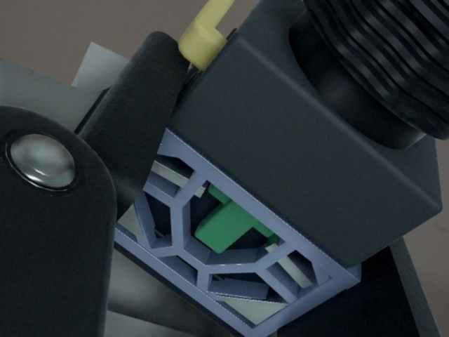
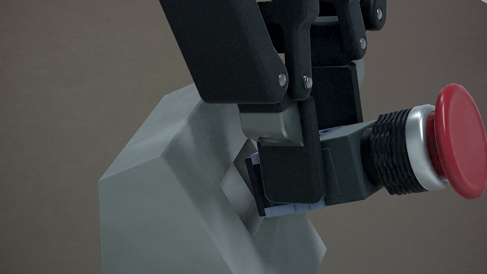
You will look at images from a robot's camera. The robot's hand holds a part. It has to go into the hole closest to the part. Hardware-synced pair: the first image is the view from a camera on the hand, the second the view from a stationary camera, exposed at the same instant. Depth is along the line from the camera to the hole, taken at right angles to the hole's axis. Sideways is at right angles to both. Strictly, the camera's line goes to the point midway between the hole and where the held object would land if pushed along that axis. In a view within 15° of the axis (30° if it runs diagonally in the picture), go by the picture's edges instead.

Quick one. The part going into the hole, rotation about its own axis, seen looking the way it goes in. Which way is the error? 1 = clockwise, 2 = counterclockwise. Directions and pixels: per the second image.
1
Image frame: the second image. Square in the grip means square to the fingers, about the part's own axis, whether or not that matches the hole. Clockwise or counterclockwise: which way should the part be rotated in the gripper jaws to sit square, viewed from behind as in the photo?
Counterclockwise
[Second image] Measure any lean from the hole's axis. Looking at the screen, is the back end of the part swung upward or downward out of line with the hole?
downward
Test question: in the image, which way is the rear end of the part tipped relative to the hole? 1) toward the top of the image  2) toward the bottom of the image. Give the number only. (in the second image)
2
